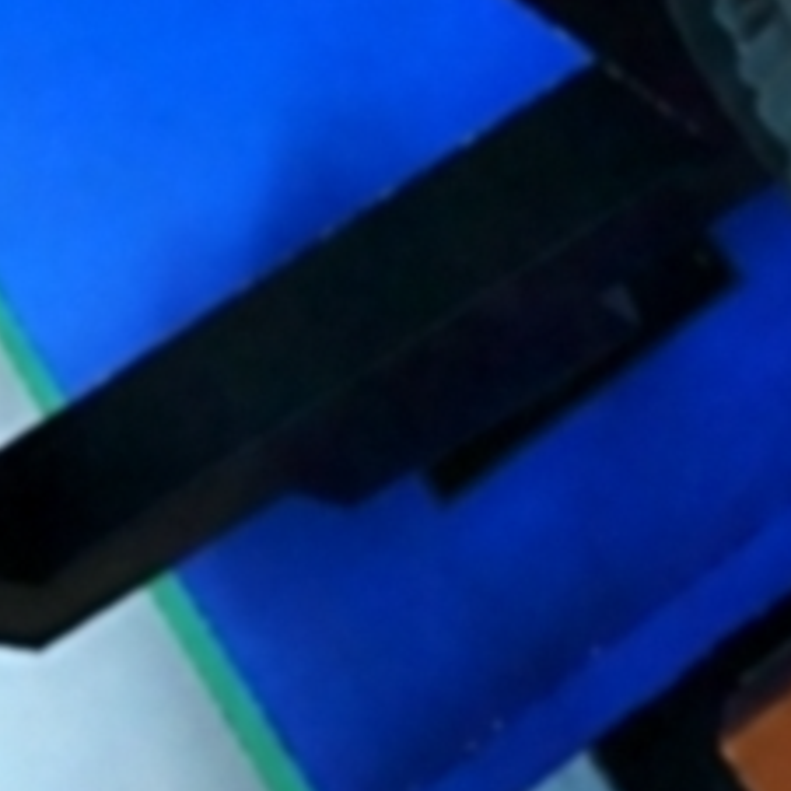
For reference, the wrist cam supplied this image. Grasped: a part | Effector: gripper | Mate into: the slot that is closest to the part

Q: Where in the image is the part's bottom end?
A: (484, 364)
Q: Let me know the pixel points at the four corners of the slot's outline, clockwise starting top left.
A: (359, 356), (631, 152), (723, 277), (446, 486)
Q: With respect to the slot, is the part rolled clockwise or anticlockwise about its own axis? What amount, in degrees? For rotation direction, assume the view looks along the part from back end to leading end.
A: Clockwise, 7°
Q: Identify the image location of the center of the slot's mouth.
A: (540, 316)
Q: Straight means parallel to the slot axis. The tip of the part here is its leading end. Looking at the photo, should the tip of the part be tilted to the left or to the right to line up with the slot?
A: To the left.
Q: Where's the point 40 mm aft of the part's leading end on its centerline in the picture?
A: (85, 196)
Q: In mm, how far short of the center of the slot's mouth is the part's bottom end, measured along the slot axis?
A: Unclear when looking along the axis: about 4 to 20 mm. A side view would help.
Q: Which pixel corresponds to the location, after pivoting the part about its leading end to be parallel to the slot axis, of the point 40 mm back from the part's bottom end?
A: (380, 344)
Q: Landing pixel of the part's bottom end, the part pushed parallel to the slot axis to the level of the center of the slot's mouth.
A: (512, 370)
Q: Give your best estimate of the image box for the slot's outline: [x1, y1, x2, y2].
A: [359, 152, 723, 486]
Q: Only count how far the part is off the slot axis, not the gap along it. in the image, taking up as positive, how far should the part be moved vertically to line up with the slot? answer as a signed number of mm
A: +3.3 mm
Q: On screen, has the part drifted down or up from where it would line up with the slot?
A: Down
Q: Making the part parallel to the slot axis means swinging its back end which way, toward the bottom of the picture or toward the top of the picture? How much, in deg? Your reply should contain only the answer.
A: Down, 9°
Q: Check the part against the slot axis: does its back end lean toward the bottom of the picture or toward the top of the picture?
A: Up
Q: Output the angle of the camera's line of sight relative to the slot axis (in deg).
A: 5°
